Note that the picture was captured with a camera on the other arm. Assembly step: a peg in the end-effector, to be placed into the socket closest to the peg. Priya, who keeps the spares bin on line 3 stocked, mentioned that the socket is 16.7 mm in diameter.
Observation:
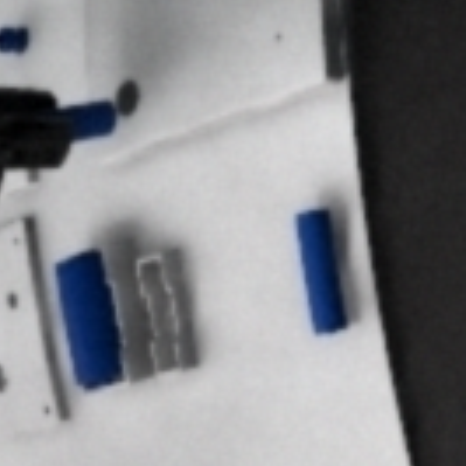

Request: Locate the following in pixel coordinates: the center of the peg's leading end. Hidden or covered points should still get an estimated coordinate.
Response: [109, 117]
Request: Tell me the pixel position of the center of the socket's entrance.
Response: [127, 98]
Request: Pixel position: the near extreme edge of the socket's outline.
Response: [138, 98]
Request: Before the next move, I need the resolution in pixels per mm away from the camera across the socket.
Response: 1.3
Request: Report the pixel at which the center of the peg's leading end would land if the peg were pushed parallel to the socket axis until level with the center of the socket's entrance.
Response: [123, 117]
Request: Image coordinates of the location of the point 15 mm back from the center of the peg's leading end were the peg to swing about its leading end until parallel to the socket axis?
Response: [85, 117]
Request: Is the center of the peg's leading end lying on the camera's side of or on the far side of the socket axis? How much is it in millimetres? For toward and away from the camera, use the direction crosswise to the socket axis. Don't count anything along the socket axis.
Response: Can't tell exactly from this view: somewhere between 5.0 mm to the camera's side and 7.0 mm to the far side. I'd look again from closer, or from another side.
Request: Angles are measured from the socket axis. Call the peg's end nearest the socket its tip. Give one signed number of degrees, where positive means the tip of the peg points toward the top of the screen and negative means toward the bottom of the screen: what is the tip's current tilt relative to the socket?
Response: 8
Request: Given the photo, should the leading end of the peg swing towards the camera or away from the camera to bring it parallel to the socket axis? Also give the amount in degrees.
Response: Hard to tell from this view: probably between 4° towards and 30° away. A closer look or another angle would help.
